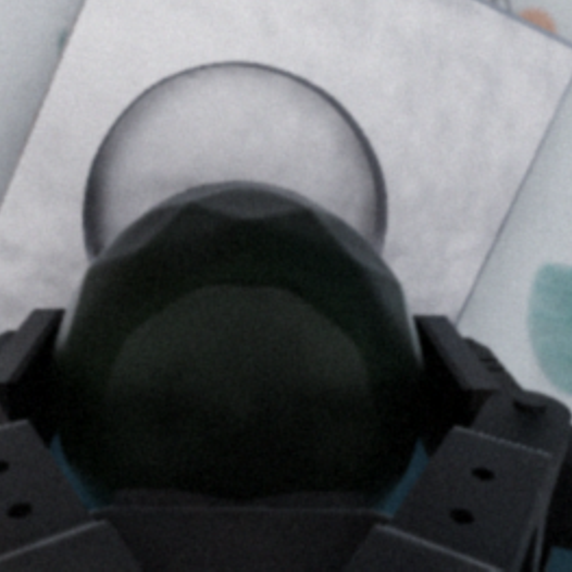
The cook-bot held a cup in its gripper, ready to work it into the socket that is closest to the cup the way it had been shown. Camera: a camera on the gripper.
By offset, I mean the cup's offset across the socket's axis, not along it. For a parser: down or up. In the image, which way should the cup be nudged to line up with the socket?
up

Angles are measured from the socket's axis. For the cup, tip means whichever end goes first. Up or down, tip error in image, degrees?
Down 5°

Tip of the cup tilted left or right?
Right
